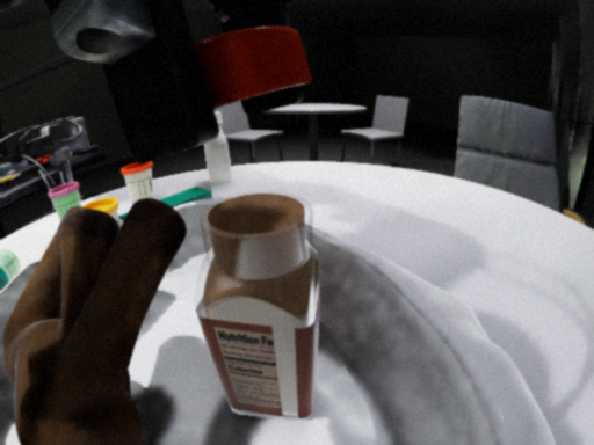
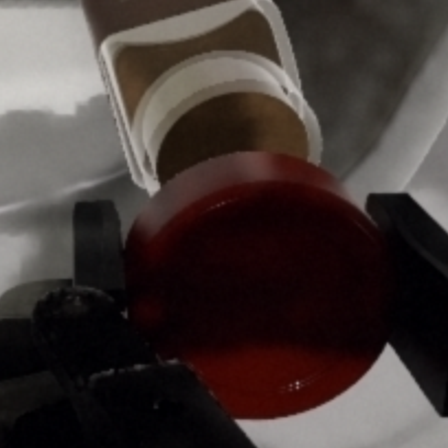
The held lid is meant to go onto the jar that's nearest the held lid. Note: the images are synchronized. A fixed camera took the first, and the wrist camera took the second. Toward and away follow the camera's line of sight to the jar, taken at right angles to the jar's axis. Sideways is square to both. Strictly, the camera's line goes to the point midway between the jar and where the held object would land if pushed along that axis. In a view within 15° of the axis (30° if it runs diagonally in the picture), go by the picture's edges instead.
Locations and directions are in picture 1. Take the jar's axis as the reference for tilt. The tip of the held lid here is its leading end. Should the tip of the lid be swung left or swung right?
It should be swung left.
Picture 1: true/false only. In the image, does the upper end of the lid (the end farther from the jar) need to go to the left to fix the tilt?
false
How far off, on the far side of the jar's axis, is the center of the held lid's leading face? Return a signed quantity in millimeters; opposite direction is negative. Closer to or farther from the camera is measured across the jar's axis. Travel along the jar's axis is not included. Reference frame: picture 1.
-6
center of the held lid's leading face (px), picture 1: [235, 102]
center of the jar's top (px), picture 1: [255, 210]
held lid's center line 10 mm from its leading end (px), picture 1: [225, 68]
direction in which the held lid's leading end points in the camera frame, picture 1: [0.24, 0.87, 0.43]
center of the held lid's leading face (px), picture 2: [246, 267]
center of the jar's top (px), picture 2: [233, 160]
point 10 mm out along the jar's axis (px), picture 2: [245, 185]
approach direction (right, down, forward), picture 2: [-0.07, -0.49, 0.87]
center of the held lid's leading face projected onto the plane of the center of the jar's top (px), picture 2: [201, 162]
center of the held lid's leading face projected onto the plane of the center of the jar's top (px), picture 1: [245, 218]
